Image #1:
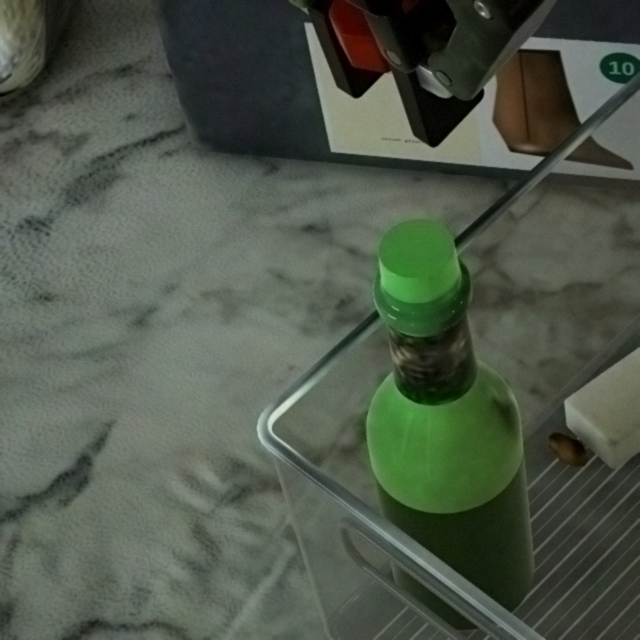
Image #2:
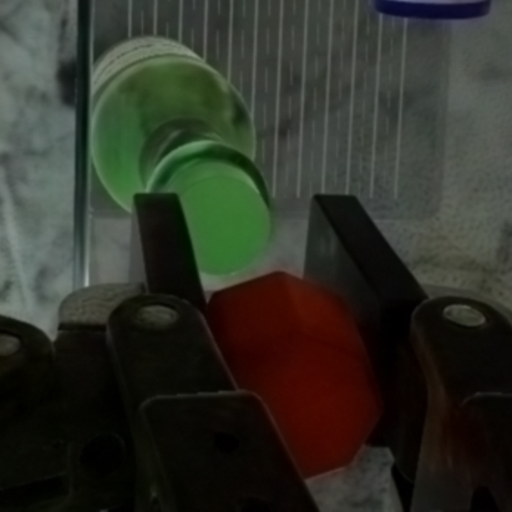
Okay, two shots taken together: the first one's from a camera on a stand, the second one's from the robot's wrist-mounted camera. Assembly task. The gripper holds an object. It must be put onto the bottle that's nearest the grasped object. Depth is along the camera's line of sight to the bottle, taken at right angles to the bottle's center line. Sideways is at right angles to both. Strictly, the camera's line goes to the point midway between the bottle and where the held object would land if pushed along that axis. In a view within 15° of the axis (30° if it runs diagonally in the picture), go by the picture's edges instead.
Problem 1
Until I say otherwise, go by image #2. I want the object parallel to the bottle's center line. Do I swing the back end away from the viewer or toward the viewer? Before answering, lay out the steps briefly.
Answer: Leading end at [272, 351]
10 mm back along its center line: [287, 395]
If it were straight, that would be at [288, 382]
The difference has a component of 11.7 px away from the viewer
At about 7.33 px/mm, that's 11.7 / 7.33 = 1.6 mm
Its back end leans asin(1.6 / 10) = 9° that way, so its leading end points toward the viewer
Answer: toward
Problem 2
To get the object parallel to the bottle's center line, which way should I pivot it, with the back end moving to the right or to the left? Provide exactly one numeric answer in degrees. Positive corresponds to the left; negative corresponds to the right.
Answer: -5
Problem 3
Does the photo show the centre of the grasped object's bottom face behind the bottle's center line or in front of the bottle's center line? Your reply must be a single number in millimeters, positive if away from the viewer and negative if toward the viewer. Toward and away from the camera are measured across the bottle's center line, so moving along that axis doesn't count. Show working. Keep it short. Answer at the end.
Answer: Image #2: leading end at [272, 351], bottle at [219, 226]
Image #1: leading end at [385, 33], bottle at [416, 248]
Let g be the gap along the axis, d the offset away from image #2's camera, and s the offset to the right in image #2
s ≈ -2.1 mm
In image #2 it looks 18.2 mm out along the axis: 0.32 g + 0.95 d + 0.01 s = 18.2
In image #1 it looks 55.6 mm out along the axis: 0.64 g - 0.72 d - 0.27 s = 55.6
Solving: g = 78.0 mm, d = -7.1 mm
Answer: -7.1
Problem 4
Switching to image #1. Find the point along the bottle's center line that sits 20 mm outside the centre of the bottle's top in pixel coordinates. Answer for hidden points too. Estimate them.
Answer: [409, 202]
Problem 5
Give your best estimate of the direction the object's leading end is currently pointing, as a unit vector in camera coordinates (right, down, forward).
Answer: [0.26, 0.48, 0.84]
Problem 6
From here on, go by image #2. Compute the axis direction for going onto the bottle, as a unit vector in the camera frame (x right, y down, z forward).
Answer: [-0.04, -0.15, 0.99]
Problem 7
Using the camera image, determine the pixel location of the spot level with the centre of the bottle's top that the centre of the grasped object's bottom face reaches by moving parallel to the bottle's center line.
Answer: [195, 203]
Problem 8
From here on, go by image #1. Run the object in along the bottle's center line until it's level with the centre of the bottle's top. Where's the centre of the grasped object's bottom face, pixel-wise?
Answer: [414, 228]
